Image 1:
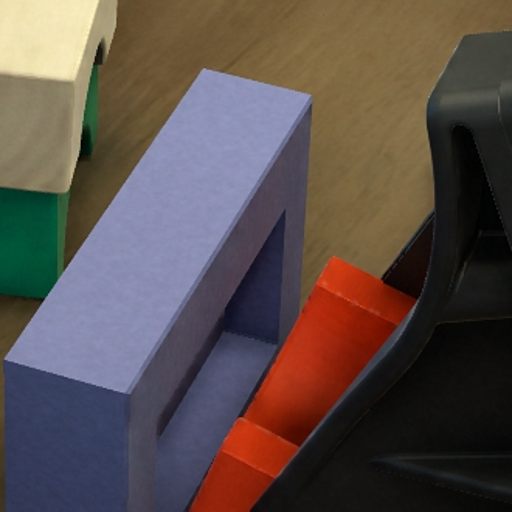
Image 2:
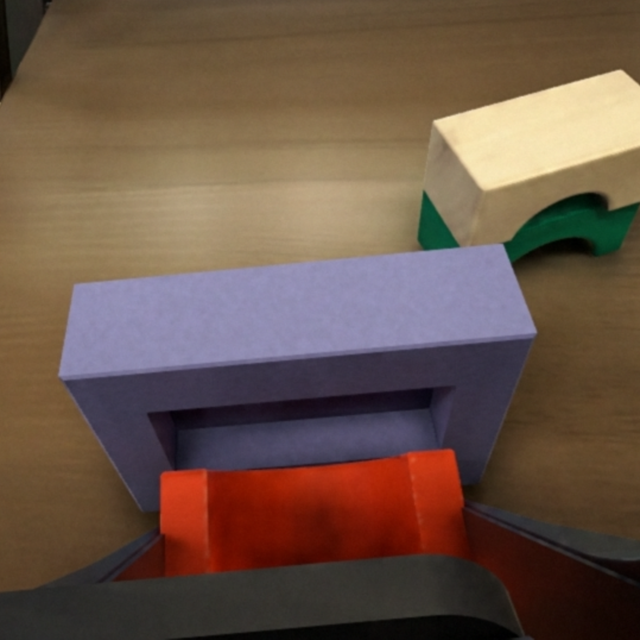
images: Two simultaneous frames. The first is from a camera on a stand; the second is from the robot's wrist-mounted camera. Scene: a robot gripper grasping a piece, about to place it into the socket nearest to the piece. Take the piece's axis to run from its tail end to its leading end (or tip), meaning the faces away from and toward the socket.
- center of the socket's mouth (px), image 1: (221, 381)
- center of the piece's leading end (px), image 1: (251, 399)
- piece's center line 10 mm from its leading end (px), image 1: (300, 425)
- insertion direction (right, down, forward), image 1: [-0.93, -0.24, 0.27]
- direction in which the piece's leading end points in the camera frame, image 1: [-0.88, -0.47, 0.09]
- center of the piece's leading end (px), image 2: (305, 465)
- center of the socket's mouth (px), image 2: (303, 434)
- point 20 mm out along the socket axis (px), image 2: (313, 529)
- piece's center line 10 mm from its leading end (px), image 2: (310, 515)
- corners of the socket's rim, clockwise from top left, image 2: (146, 412), (456, 385), (440, 452), (175, 475)
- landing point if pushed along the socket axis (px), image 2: (303, 438)
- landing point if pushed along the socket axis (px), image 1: (220, 390)
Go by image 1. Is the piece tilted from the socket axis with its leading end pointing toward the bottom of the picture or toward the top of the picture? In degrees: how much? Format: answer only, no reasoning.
12.8 deg up
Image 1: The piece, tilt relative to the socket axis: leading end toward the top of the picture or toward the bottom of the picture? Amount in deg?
12.8 deg up
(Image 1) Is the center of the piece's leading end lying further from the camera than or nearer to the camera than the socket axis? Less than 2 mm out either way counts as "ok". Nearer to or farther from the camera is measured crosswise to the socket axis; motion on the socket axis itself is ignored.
ok
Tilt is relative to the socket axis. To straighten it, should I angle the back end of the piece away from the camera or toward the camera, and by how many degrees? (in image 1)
Toward the camera, 11.4 degrees
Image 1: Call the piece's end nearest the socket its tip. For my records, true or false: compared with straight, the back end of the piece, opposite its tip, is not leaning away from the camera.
False
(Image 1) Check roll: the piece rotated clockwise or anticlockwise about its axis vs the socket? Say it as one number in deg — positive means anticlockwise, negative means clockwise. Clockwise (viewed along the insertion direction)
-1.4
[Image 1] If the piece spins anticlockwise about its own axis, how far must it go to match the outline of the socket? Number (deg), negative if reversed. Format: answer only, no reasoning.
1.4
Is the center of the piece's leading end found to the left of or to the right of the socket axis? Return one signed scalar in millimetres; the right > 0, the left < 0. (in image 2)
0
